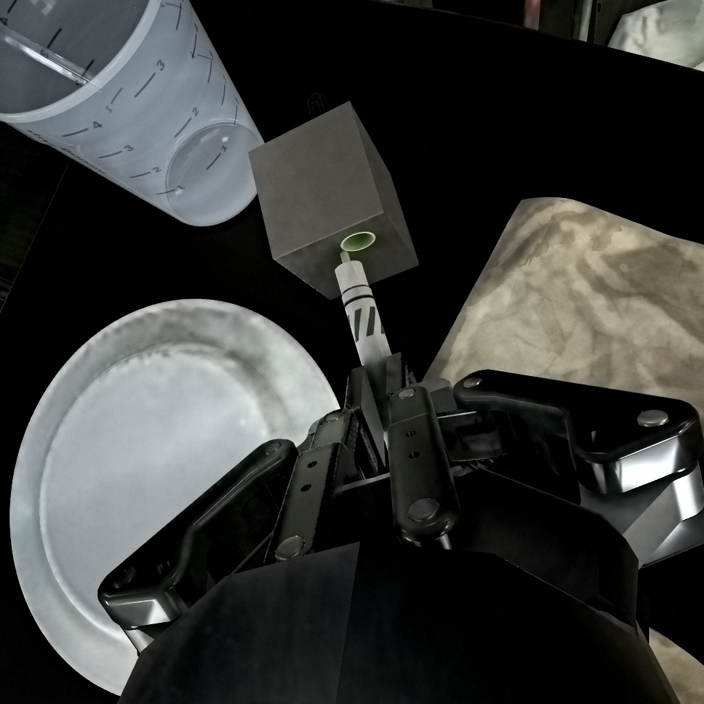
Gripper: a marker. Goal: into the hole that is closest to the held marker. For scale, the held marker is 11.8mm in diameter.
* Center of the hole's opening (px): (358, 241)
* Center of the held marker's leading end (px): (343, 251)
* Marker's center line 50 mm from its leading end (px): (379, 369)
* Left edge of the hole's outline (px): (343, 246)
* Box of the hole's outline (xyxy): [342, 233, 373, 250]
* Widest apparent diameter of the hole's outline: 31 px
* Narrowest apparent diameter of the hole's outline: 15 px
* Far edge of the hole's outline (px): (359, 248)
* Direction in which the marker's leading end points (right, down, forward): [-0.27, -0.93, 0.26]
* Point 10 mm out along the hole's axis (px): (364, 263)
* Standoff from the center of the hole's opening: 2.1 mm
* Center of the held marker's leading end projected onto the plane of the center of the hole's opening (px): (342, 246)
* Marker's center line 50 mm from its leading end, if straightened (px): (376, 369)
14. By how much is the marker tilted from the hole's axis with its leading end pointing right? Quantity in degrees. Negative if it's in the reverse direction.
-1
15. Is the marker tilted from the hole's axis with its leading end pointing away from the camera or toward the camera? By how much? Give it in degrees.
Toward, 1°
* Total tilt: 2°
